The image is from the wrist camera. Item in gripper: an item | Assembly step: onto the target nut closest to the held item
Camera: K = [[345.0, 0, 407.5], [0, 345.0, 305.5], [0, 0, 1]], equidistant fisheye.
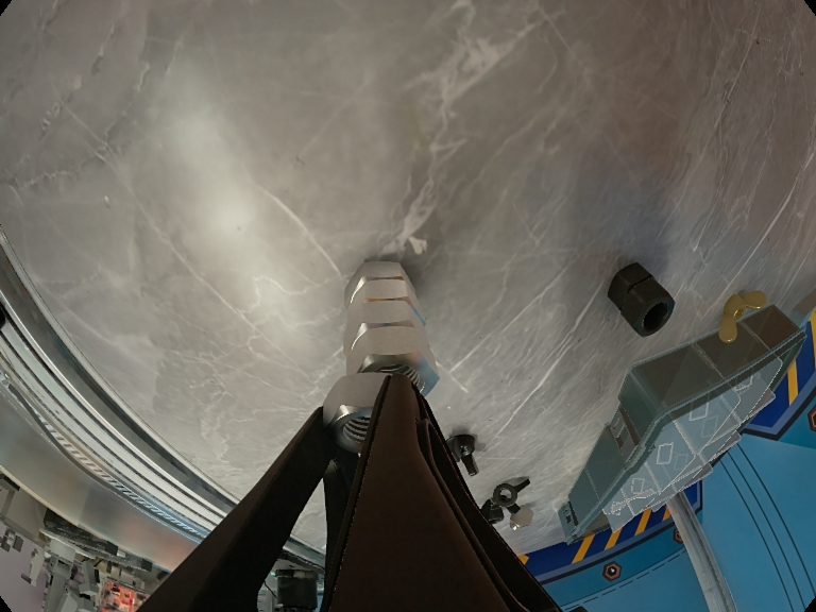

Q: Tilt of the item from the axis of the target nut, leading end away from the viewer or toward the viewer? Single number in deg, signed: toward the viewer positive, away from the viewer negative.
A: +1

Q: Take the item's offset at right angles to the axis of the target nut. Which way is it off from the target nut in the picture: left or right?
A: Left

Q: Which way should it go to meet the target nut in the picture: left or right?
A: Right

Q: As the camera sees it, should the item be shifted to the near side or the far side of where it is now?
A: the near side

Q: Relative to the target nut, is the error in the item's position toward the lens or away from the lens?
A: Away from the lens
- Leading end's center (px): (369, 398)
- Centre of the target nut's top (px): (393, 385)
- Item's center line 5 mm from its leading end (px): (370, 413)
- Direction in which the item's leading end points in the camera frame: [-0.12, -0.59, 0.80]
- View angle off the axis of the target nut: 49°
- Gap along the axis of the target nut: 1.3 mm
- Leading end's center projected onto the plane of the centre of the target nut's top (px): (369, 395)
